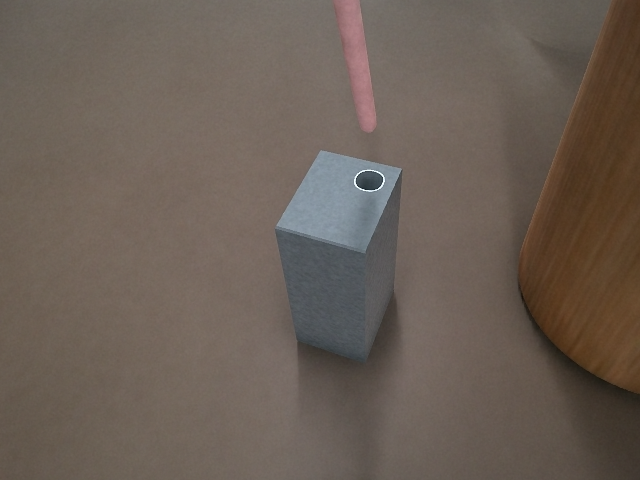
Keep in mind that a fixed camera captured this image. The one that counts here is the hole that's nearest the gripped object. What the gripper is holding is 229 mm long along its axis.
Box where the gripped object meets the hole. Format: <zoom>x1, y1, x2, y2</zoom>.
<zoom>220, 40, 460, 280</zoom>
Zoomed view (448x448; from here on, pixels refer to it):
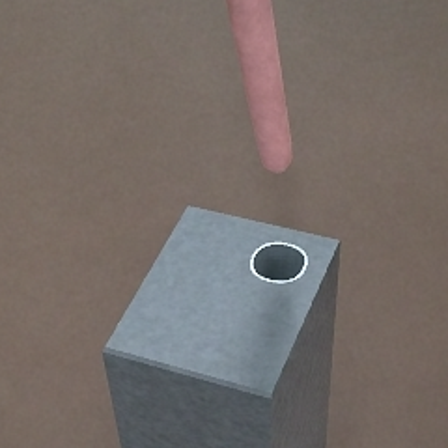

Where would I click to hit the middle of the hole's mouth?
(278, 262)

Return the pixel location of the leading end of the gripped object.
(278, 168)

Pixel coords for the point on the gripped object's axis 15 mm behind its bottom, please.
(262, 76)

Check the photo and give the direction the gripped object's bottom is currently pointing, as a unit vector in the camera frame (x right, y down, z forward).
[0.20, 0.55, 0.81]

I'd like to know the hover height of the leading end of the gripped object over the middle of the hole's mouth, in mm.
17 mm

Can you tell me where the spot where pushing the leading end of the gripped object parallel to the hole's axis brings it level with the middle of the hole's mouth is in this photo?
(277, 262)

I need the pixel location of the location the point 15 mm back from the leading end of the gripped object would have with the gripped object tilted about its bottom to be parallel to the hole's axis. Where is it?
(279, 68)

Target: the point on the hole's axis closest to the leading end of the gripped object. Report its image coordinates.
(279, 167)

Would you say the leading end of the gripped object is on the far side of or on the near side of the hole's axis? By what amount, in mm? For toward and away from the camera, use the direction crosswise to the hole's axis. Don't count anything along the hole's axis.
0 mm

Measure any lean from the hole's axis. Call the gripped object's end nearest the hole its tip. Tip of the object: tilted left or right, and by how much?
Right by 8°

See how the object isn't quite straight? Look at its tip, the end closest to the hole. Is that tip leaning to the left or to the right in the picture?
Right

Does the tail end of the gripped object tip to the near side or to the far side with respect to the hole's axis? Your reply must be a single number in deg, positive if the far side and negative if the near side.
-5

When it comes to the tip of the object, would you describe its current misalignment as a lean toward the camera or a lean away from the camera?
Away
